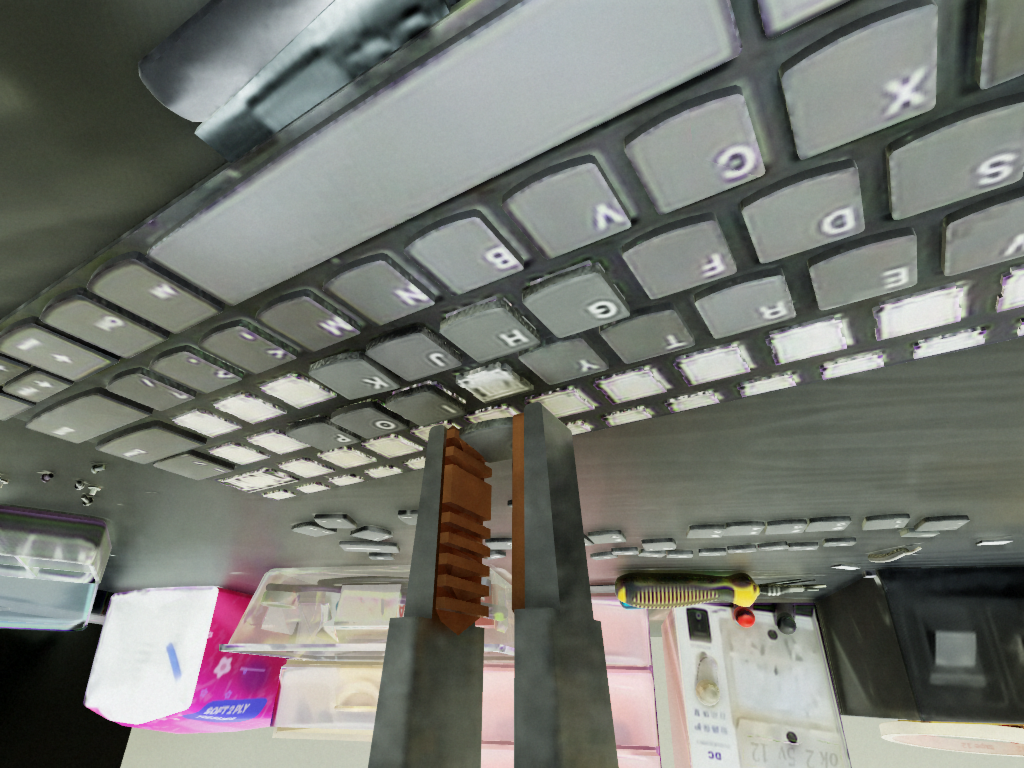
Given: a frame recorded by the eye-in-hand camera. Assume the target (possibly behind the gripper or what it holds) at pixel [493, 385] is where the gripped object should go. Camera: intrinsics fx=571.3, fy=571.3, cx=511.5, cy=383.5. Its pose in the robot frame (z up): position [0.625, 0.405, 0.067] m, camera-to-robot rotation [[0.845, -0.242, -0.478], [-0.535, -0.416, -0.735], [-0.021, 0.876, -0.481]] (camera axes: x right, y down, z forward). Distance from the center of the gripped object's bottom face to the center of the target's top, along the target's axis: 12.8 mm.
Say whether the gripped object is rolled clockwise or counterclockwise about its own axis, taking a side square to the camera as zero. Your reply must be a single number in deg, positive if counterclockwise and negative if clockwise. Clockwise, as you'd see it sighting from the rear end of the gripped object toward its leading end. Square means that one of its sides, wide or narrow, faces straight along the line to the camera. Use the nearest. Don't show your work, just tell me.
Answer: 30

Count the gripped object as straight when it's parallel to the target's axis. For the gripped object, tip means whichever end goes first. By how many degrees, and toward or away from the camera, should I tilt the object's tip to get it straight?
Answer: 4 degrees, toward the camera.

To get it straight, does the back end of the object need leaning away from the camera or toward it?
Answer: Away from the camera

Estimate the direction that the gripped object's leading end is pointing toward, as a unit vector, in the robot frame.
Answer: [-0.02, -0.07, -1.00]

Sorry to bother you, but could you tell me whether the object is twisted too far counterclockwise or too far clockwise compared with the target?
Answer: Clockwise

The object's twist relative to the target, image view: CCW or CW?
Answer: CW

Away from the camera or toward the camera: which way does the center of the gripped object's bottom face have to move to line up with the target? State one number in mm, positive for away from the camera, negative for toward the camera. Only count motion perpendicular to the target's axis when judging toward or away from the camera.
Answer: 0.3

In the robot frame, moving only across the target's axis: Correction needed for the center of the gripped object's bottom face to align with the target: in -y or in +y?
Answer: +y

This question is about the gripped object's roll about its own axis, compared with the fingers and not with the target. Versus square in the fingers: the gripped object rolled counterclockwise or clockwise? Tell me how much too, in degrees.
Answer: Clockwise, 1°

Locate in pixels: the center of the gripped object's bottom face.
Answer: (502, 436)

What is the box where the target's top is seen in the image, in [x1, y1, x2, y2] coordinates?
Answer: [452, 365, 533, 403]

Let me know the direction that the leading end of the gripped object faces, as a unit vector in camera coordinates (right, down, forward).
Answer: [0.04, -0.84, 0.54]

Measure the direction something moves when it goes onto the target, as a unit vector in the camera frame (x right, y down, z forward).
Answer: [0.02, -0.88, 0.48]

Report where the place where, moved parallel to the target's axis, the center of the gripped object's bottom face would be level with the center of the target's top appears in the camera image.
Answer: (503, 385)
